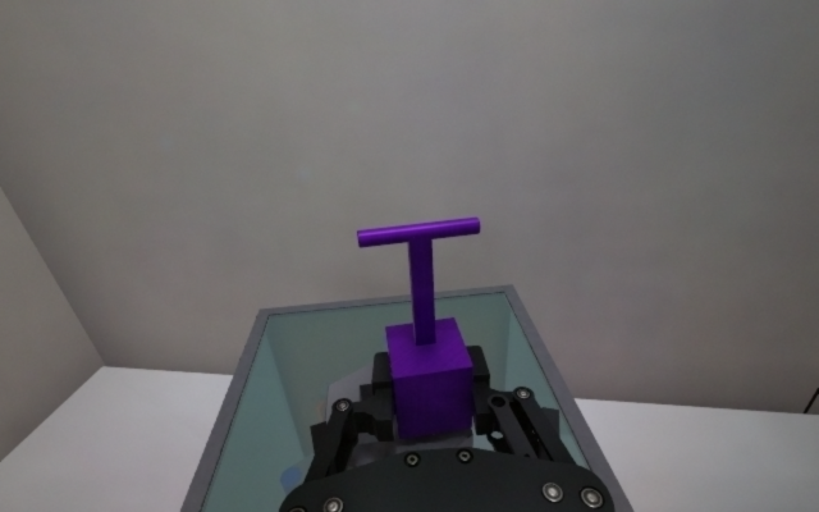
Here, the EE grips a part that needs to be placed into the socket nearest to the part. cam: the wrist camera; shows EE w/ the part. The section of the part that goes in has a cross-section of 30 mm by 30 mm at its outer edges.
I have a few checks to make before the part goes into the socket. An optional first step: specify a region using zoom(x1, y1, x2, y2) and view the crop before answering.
zoom(320, 202, 630, 512)
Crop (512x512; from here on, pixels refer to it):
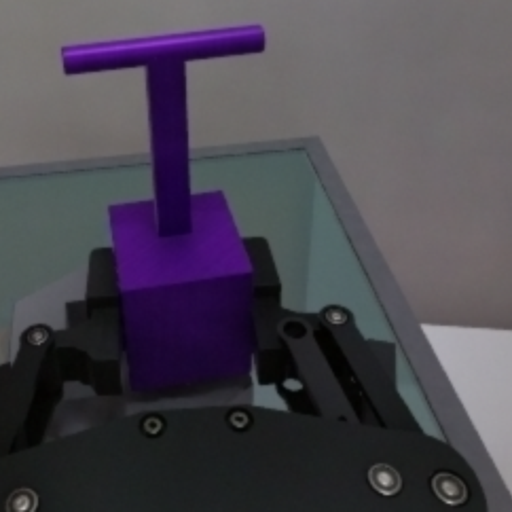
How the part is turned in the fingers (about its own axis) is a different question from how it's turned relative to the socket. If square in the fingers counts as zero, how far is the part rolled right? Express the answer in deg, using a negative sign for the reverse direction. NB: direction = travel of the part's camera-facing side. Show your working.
Across its leading end, its midline runs from [124, 343] to [236, 326]
Square in the fingers, that would run from [124, 338] to [237, 330]
So it's rolled about 6° right
Answer: 6
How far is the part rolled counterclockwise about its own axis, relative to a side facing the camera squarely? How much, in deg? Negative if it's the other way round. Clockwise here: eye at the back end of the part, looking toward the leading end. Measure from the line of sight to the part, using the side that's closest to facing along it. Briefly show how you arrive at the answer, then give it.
Across its leading end, its midline runs from [124, 343] to [236, 326]
Square to the camera, that would run from [124, 337] to [237, 332]
So it's rolled about 8° counterclockwise
Answer: 8
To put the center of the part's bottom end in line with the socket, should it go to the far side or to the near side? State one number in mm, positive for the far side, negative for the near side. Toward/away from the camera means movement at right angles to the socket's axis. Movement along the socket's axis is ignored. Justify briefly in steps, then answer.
Leading end at [180, 334], socket at [123, 340]
Gap along the axis ≈ 4.6 mm
Pushed straight in, it lands at [181, 346]
Its miss has a component of 12.1 px to the near side
Scale that way ≈ 3.05 px/mm
Offset = 12.1 / 3.05 = 4.0 mm
Answer: 4.0
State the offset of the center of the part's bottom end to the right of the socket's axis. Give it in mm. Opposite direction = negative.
15.3
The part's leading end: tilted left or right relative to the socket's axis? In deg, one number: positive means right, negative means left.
0
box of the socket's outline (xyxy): [64, 288, 191, 399]
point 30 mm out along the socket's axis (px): [114, 258]
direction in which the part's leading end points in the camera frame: [0.06, 0.87, 0.49]
